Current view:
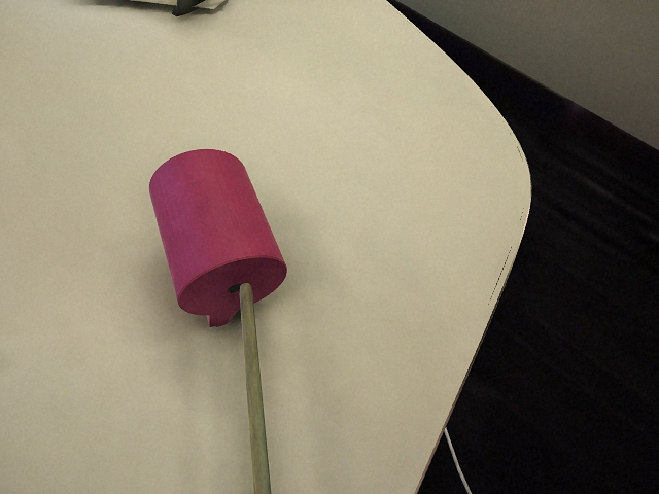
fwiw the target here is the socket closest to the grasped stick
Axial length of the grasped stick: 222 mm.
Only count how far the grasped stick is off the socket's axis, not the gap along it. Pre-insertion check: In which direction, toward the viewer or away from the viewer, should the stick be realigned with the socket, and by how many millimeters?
Away from the viewer, 6 mm
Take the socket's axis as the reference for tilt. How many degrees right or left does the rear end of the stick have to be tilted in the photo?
13° right.
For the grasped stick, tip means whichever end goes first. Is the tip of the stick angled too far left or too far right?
Too far right
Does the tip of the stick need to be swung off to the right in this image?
No.
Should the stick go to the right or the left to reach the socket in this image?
The left
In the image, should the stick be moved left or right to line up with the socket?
Left
